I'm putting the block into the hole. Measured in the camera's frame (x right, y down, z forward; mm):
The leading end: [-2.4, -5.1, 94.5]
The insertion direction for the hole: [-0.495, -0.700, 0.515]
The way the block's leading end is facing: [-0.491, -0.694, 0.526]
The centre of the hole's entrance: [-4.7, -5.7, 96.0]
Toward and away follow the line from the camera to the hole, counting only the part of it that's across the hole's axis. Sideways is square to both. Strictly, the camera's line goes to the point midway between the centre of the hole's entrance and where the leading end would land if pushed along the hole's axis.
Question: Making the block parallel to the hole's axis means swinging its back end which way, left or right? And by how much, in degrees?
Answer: 0 degrees
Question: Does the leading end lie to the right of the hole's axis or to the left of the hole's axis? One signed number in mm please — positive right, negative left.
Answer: +2
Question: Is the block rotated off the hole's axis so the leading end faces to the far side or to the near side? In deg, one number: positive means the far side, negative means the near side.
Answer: +1
